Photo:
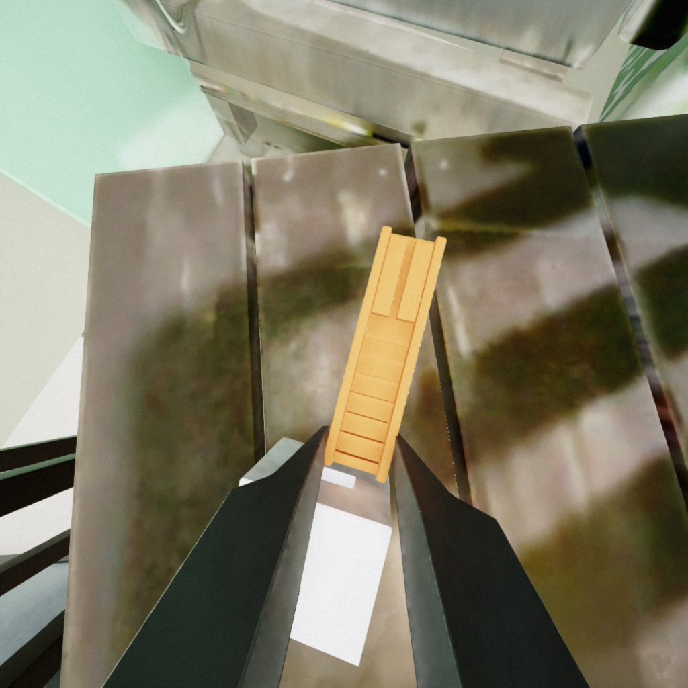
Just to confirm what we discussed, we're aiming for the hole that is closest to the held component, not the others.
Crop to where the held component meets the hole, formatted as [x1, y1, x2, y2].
[210, 220, 540, 550]
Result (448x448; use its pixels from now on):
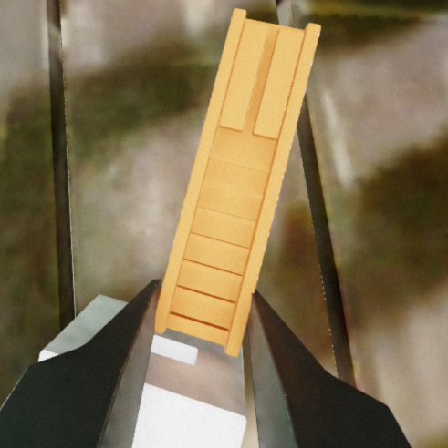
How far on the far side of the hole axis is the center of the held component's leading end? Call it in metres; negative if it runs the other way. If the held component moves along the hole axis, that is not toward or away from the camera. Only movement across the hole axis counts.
-0.001
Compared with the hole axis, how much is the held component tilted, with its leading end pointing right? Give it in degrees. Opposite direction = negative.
-1
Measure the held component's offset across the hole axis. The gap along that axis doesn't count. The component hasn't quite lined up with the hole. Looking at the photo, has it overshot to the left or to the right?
It has overshot to the right.
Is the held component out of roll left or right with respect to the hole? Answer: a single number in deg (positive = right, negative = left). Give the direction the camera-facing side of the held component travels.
2
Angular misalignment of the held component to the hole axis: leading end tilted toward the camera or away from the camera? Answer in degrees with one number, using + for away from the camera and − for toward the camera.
-4
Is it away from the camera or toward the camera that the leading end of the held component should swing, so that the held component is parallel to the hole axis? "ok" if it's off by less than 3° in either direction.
Away
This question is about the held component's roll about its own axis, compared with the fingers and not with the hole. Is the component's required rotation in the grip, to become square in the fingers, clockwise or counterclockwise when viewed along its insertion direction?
Counterclockwise
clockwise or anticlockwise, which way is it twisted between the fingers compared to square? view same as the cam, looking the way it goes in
clockwise
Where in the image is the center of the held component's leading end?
(194, 338)
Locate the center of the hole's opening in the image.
(153, 343)
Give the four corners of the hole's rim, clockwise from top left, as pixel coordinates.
(117, 323), (198, 348), (195, 365), (107, 337)
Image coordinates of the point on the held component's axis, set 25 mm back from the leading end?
(222, 226)
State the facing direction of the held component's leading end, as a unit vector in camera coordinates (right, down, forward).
[-0.25, 0.97, -0.03]
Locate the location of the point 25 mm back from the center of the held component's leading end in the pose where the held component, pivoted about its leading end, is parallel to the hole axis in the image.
(220, 227)
